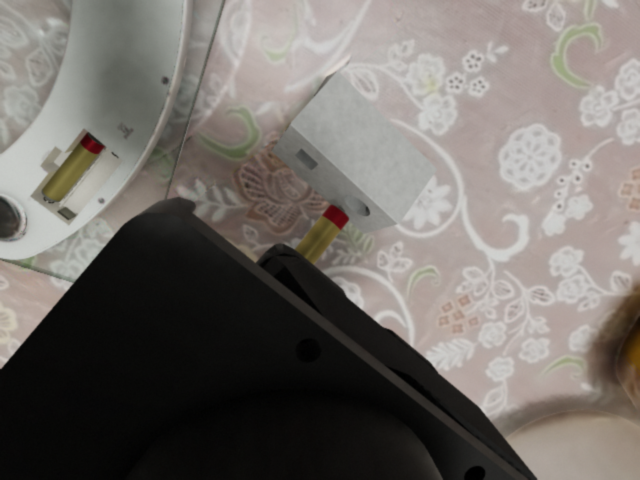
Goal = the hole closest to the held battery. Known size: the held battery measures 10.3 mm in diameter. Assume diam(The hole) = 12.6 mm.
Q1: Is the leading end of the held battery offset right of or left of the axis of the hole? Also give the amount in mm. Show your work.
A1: Leading end at (342, 209), hole at (356, 205)
Gap along the axis ≈ 3.1 mm
Pushed straight in, it lands at (346, 203)
Its miss has a component of 9.6 px left
Scale that way ≈ 2.42 px/mm
Offset = 9.6 / 2.42 = 4.0 mm
Answer: Left, 4.0 mm
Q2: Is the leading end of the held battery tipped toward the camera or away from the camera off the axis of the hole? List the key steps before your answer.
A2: Leading end at (342, 209)
20 mm back along its center line: (312, 246)
If it were straight, that would be at (314, 245)
The difference has a component of 2.8 px away from the camera
At about 0.7 px/mm, that's 2.8 / 0.7 = 4.0 mm
Its back end leans asin(4.0 / 20) = 12° that way, so its leading end points toward the camera
Answer: Toward
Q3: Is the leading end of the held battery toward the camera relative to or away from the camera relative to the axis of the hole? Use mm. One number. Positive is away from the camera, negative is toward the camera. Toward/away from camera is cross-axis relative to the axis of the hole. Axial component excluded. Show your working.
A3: Leading end at (342, 209), hole at (356, 205)
Gap along the axis ≈ 3.1 mm
Pushed straight in, it lands at (346, 203)
Its miss has a component of 4.7 px away from the camera
Scale that way ≈ 1.01 px/mm
Offset = 4.7 / 1.01 = 4.7 mm
Answer: 4.7
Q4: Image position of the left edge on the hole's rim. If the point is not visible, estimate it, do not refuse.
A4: (344, 196)
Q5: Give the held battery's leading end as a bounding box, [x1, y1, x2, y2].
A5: [333, 201, 351, 216]
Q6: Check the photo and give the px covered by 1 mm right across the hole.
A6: 2.4
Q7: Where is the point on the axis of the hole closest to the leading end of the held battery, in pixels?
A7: (352, 211)
